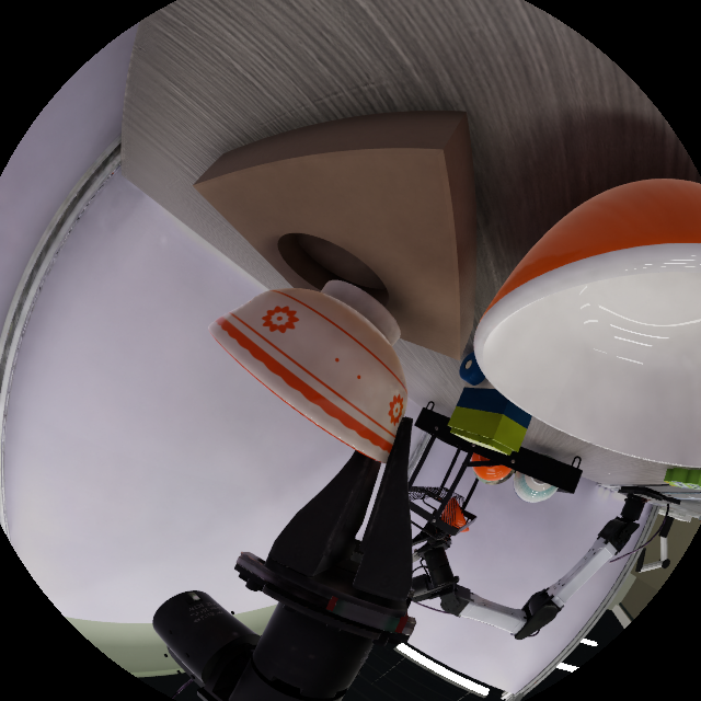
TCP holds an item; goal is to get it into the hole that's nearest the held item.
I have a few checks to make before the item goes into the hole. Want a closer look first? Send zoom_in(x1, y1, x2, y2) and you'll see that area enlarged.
zoom_in(180, 190, 480, 490)
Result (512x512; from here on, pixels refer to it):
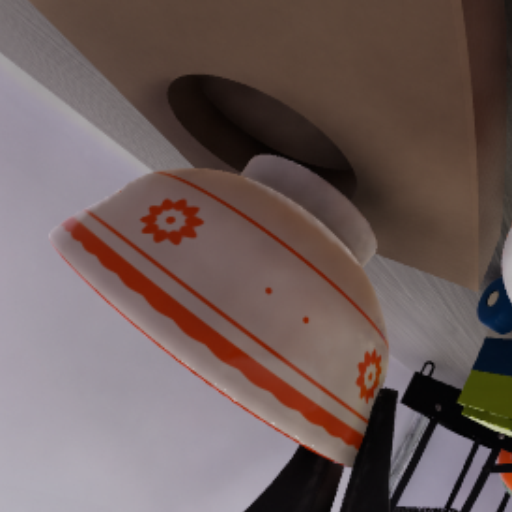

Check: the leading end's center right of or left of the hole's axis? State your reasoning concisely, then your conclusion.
Leading end at (312, 206), hole at (258, 146)
Gap along the axis ≈ 9.4 mm
Pushed straight in, it lands at (325, 183)
Its miss has a component of 76.5 px right
Scale that way ≈ 3.01 px/mm
Offset = 76.5 / 3.01 = 25.4 mm
Final answer: right

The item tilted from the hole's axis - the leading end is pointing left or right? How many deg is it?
right, 8°

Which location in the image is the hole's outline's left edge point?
(167, 97)

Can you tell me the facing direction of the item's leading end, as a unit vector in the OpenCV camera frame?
[0.58, -0.79, 0.19]

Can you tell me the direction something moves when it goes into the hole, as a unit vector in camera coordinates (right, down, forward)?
[0.46, -0.87, 0.16]

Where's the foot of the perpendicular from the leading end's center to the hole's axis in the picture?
(244, 168)
